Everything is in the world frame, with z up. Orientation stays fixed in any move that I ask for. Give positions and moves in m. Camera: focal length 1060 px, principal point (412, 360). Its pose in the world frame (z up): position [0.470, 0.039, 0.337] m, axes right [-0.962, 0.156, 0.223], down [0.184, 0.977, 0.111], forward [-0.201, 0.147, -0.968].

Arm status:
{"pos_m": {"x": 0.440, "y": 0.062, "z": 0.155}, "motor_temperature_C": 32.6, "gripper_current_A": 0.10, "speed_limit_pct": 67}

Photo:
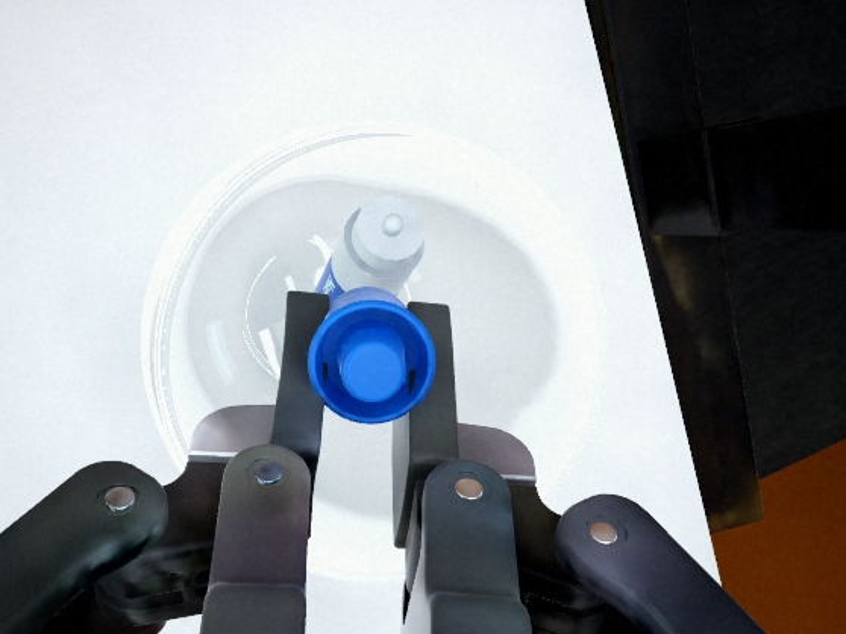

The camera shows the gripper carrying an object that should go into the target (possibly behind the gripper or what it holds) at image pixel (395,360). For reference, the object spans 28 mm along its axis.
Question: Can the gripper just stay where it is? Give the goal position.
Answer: {"x": 0.440, "y": 0.062, "z": 0.155}
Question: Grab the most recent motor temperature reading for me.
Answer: 32.6 C
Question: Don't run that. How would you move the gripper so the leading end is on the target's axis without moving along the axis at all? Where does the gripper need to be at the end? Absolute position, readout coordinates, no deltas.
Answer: {"x": 0.435, "y": 0.068, "z": 0.155}
